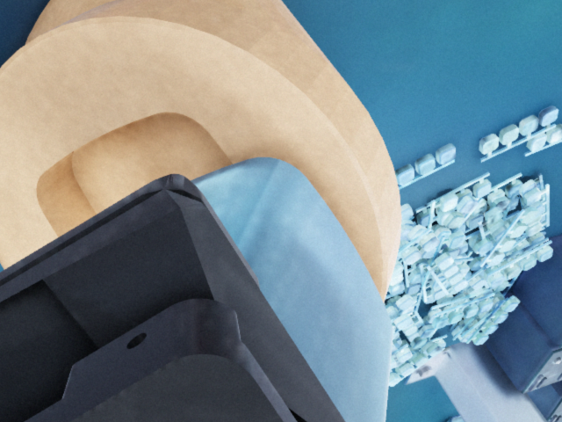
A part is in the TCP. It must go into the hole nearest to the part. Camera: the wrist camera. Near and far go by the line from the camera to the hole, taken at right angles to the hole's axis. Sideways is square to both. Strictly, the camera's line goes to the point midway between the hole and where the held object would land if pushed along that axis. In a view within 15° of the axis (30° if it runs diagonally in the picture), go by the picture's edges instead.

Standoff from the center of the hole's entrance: 0.0157 m
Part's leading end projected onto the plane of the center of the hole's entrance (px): x=260, y=261
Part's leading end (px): x=243, y=291
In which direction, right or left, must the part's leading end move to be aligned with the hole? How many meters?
0.0291 m left
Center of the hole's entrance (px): x=162, y=239
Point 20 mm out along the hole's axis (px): x=133, y=276
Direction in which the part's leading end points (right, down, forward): [0.20, -0.42, 0.89]
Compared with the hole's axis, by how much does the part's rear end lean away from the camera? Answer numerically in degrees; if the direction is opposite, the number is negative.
-7
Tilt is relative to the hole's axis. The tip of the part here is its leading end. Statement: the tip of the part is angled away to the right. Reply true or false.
false
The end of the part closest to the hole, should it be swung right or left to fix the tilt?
It should be swung right.
